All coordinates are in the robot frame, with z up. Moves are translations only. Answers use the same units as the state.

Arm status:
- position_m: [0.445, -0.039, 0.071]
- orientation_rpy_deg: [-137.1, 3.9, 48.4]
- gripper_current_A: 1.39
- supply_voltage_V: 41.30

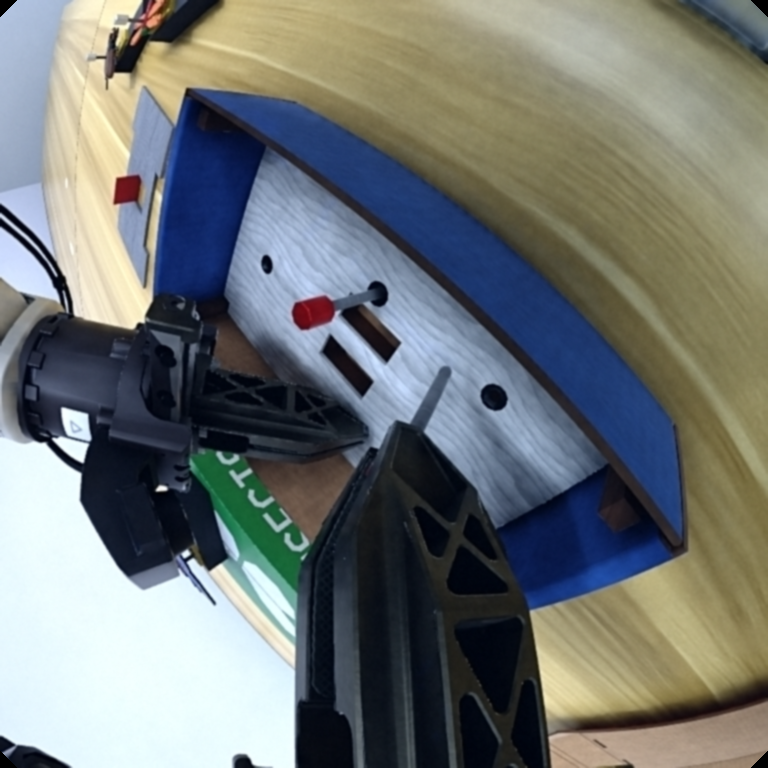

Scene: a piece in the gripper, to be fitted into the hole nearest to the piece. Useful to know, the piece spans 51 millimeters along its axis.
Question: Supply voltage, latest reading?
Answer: 41.30 V

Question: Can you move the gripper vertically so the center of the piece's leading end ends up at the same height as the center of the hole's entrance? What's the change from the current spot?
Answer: [0.000, 0.000, -0.014]

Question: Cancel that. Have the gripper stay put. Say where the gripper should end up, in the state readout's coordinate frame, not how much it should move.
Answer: [0.445, -0.039, 0.071]
